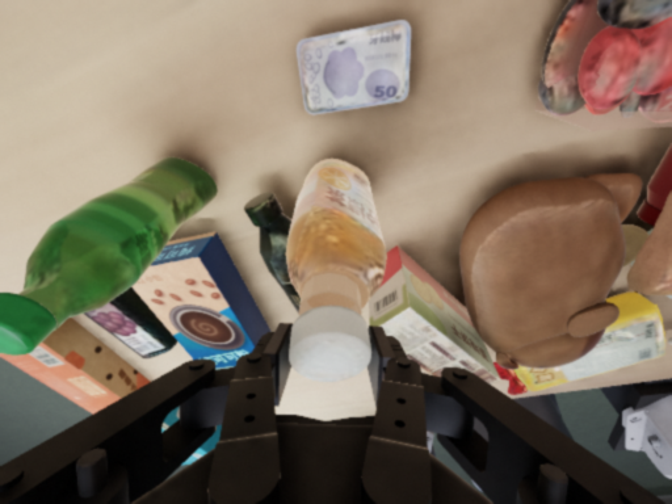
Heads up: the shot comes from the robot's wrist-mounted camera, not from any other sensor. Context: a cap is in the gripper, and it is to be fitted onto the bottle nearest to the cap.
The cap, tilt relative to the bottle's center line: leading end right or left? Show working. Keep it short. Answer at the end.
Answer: Leading end at (329, 331)
10 mm back along its center line: (330, 347)
If it were straight, that would be at (328, 347)
The difference has a component of 1.7 px right
At about 2.07 px/mm, that's 1.7 / 2.07 = 0.8 mm
Its tail end leans asin(0.8 / 10) = 5° that way, so its leading end points left
=> left
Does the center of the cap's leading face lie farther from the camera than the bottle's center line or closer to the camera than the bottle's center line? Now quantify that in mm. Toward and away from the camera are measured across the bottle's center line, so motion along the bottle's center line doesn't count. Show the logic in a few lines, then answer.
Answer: Leading end at (329, 331), bottle at (329, 313)
Gap along the axis ≈ 8.7 mm
Pushed straight on, it lands at (330, 318)
Its miss has a component of 4.6 px farther from the camera
Scale that way ≈ 1.29 px/mm
Offset = 4.6 / 1.29 = 3.6 mm
=> 3.6 mm farther
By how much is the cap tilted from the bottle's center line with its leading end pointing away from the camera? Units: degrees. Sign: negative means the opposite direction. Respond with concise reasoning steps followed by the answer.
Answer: If it were straight, the cap would be seen about 51° from end-on
It's seen about 51° from end-on
Its tail end leans 51 - 51 = 0°
=> 0
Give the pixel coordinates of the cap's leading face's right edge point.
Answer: (367, 331)
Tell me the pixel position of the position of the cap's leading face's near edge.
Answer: (331, 304)
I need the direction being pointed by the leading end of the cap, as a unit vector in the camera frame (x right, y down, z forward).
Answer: [-0.04, -0.59, 0.81]
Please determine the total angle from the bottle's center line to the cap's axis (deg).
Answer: 5
